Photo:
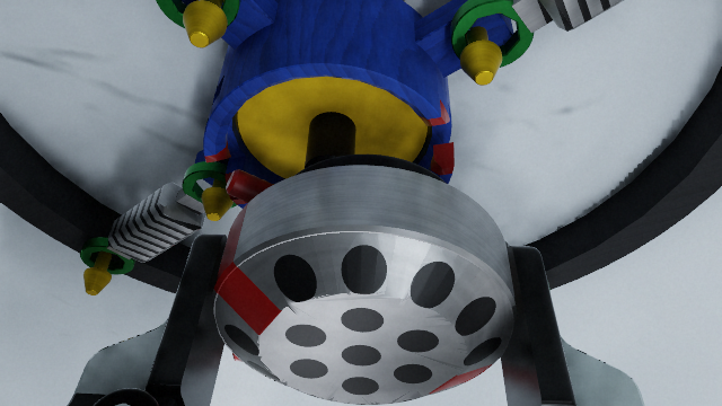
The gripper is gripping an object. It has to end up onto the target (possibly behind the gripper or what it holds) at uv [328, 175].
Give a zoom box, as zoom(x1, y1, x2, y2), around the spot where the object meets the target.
zoom(200, 40, 550, 390)
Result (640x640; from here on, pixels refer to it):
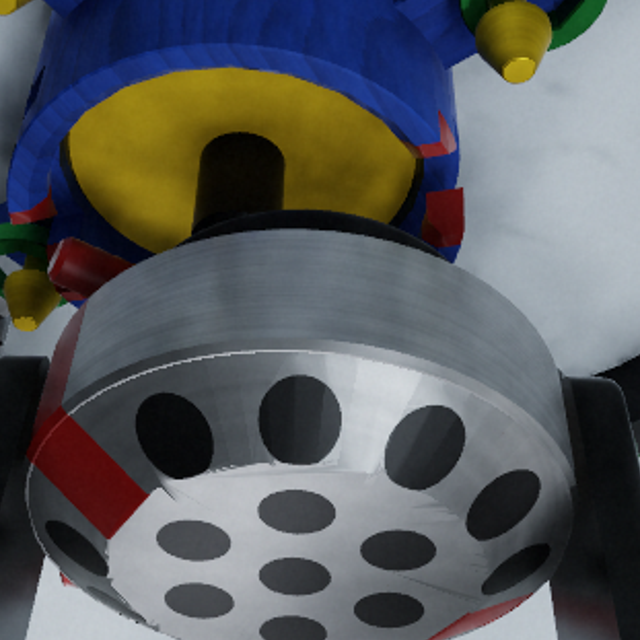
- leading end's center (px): (306, 342)
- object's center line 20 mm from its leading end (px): (300, 465)
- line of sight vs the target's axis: 48.5°
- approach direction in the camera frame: [0.03, -0.78, 0.63]
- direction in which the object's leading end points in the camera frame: [0.05, -0.71, 0.71]
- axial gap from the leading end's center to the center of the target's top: 8.3 mm
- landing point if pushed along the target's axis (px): (308, 294)
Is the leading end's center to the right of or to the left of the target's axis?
right
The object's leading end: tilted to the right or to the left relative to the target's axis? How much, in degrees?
right, 1.3°
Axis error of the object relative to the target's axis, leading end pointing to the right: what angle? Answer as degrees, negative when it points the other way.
1.3
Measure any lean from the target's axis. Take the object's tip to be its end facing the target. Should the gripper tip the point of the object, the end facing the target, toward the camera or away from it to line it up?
Toward the camera
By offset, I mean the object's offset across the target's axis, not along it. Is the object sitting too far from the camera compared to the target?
Yes
